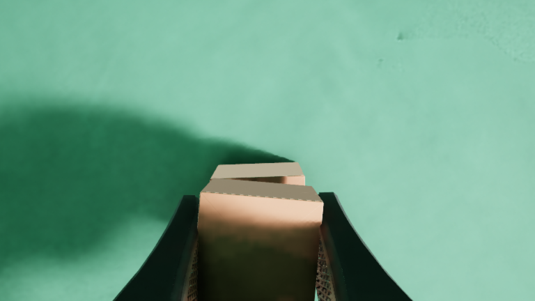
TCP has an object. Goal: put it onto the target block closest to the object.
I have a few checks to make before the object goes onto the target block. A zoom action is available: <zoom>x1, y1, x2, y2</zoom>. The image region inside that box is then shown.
<zoom>150, 101, 350, 301</zoom>
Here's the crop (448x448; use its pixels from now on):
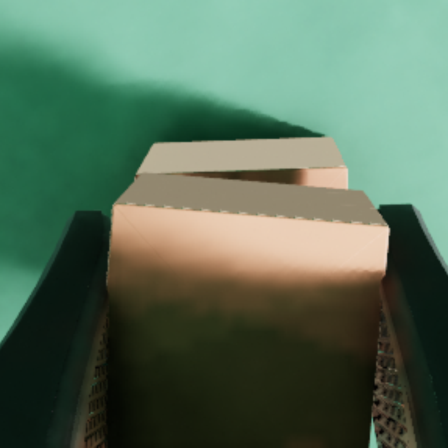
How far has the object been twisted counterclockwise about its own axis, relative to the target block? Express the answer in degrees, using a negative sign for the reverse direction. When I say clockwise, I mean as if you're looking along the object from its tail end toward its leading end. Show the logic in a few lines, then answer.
Across its leading end, its midline runs from (132, 278) to (355, 296)
Matched to the target block, that would run from (132, 291) to (355, 283)
So it's rolled about 7° clockwise
So: -7
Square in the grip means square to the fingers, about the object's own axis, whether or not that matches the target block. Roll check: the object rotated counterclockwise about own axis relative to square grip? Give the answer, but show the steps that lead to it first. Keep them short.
Across its leading end, its midline runs from (132, 278) to (355, 296)
Square in the fingers, that would run from (132, 290) to (355, 285)
So it's rolled about 6° clockwise
So: No
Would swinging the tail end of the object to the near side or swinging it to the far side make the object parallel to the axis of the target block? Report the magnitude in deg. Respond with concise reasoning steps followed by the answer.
If it were straight, the object would be seen about 16° from end-on
It's seen about 13° from end-on
Its tail end leans 16 - 13 = 3° to the near side, so its leading end points to the far side
So: 3° to the far side
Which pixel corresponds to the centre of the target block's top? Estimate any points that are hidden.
(244, 270)
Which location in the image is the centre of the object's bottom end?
(244, 287)
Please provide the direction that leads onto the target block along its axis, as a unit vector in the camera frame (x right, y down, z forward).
[-0.01, -0.12, 0.99]
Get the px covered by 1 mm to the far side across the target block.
6.7
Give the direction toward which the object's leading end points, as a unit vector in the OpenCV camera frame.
[0.00, -0.06, 1.00]
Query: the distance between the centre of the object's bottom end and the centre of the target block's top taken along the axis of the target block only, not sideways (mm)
8.5
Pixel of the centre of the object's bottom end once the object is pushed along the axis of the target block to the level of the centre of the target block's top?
(244, 270)
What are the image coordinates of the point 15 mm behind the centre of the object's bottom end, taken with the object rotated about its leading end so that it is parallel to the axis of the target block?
(243, 321)
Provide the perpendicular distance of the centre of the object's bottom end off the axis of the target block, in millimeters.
0.1
